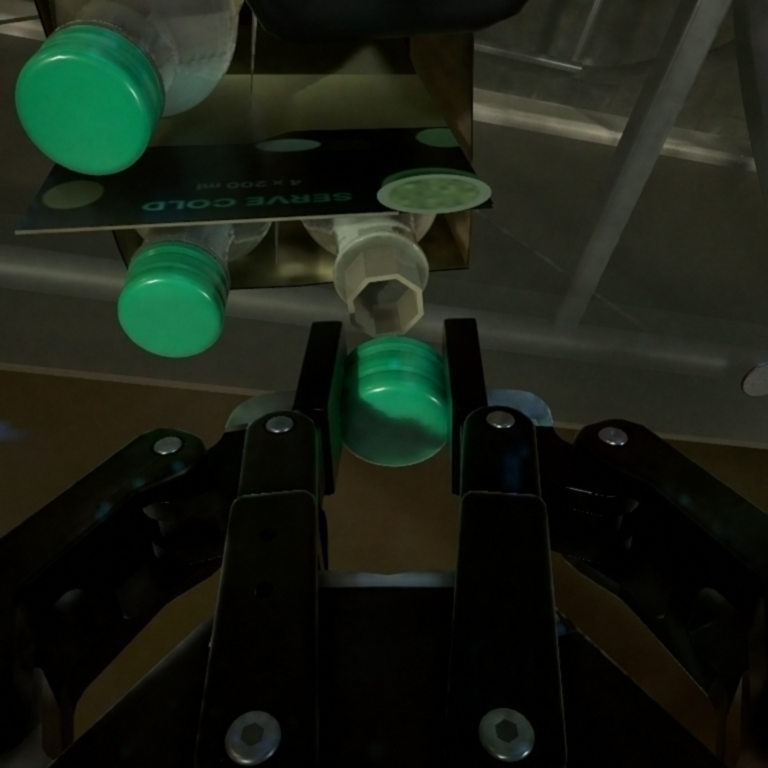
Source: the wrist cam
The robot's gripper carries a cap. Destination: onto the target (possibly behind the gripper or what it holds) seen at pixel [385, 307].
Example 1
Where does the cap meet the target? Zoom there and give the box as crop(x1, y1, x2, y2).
crop(280, 210, 560, 490)
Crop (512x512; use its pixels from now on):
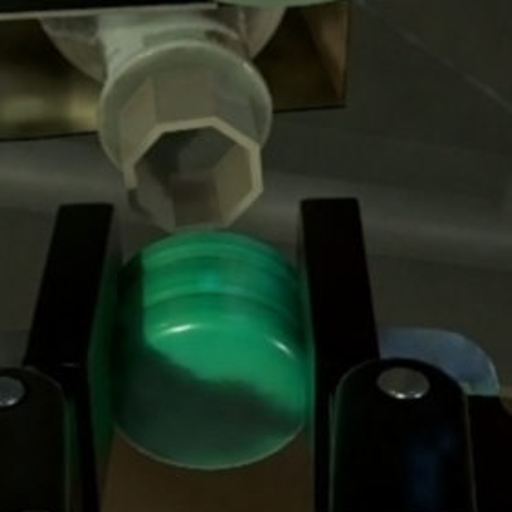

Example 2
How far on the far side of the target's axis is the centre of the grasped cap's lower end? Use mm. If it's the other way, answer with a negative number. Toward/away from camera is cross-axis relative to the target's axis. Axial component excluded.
2.9

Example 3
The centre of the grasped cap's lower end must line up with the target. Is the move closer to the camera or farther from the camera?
closer

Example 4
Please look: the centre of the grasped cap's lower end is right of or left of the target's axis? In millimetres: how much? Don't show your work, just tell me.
left, 0.7 mm

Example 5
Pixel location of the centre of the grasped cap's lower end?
[208, 309]

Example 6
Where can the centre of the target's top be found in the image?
[193, 177]

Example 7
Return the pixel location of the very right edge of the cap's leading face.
[309, 300]

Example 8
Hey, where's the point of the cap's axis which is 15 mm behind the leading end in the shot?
[208, 392]

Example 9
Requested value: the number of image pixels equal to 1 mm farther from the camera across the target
5.9

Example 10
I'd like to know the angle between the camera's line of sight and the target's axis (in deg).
35°

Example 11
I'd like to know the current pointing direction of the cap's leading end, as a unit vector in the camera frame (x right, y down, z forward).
[0.01, -0.66, 0.75]

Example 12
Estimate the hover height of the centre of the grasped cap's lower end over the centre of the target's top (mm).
24.6 mm

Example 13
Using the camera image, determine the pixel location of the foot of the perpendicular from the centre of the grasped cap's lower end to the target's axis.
[211, 291]

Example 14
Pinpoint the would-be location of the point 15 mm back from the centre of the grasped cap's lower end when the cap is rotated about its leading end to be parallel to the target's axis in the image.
[221, 392]

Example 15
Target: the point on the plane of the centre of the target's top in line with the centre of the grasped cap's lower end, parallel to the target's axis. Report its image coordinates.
[191, 195]

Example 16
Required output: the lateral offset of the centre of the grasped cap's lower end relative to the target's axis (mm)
3.0 mm
